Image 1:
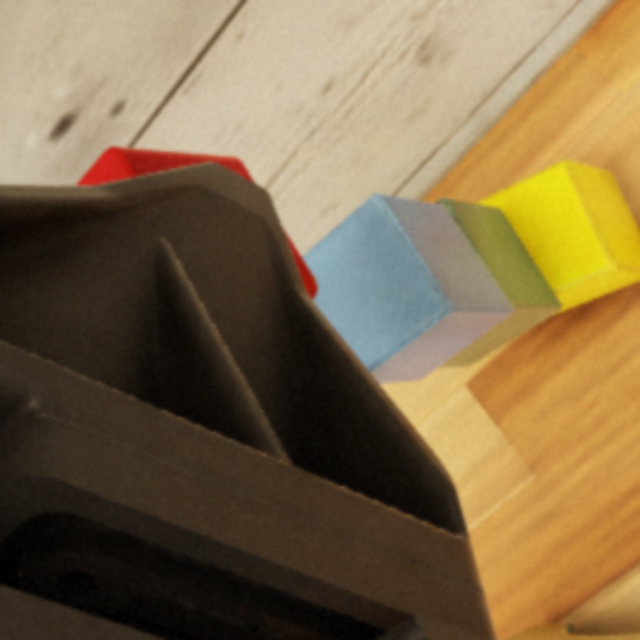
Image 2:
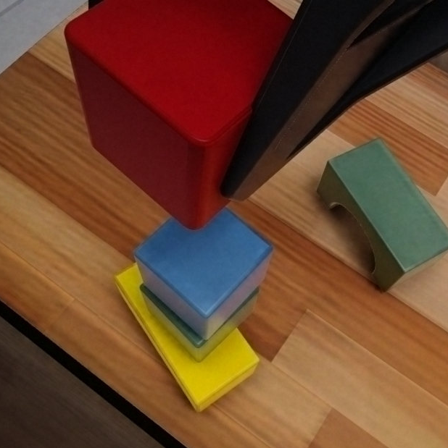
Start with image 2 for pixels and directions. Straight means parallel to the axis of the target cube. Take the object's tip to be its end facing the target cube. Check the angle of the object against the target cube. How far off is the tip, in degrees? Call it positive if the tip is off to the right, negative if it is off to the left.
-3.7°

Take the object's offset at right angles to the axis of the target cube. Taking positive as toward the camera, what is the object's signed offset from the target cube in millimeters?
-4 mm

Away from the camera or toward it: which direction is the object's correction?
Toward the camera.

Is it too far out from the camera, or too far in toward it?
Too far out from the camera, 4 mm.

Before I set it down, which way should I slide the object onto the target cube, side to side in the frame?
Right
